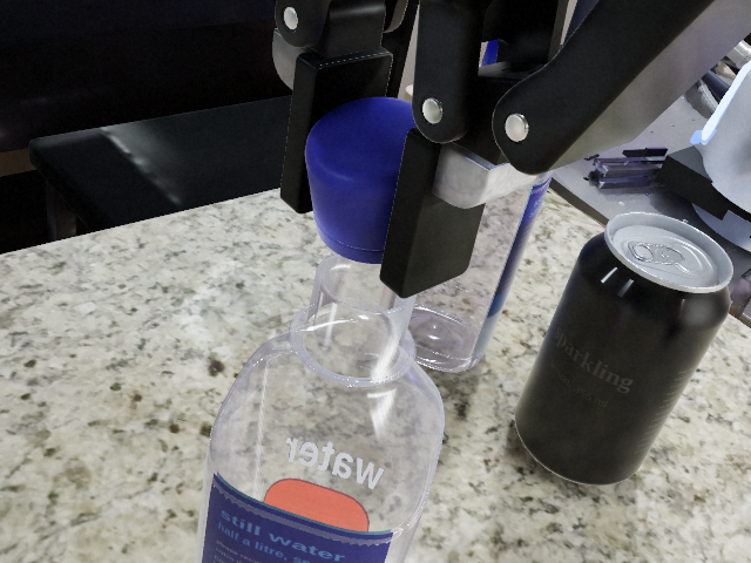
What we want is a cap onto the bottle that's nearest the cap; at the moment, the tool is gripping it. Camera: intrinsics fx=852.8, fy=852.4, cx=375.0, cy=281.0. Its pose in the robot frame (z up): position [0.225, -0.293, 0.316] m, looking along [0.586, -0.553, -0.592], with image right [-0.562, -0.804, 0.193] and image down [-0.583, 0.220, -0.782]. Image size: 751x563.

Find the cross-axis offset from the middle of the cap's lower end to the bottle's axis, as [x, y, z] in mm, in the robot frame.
[0.2, -0.5, 0.0]

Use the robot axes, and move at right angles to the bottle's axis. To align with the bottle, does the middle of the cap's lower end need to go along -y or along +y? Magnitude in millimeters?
0.5 mm -y

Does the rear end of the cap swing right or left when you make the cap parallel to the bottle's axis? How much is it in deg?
13° right

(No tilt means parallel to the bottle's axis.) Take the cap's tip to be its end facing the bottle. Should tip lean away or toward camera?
toward

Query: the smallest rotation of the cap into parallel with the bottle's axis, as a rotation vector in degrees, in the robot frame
[20, 2, 0]

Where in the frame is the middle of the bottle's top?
(366, 281)

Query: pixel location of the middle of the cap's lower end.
(381, 214)

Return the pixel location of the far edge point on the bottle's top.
(373, 252)

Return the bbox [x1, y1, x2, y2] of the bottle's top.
[315, 250, 417, 315]

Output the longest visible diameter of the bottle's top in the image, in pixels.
104

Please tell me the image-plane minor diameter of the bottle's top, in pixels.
61

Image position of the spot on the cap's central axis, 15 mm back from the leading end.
(377, 165)

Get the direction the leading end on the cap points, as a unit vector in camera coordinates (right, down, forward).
[0.07, 0.64, 0.76]

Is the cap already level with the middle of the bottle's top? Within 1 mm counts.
No

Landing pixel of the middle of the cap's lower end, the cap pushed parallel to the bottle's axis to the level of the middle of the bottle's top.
(365, 282)

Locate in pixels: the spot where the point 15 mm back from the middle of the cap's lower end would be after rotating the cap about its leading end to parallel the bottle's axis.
(395, 157)

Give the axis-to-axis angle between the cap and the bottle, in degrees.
20
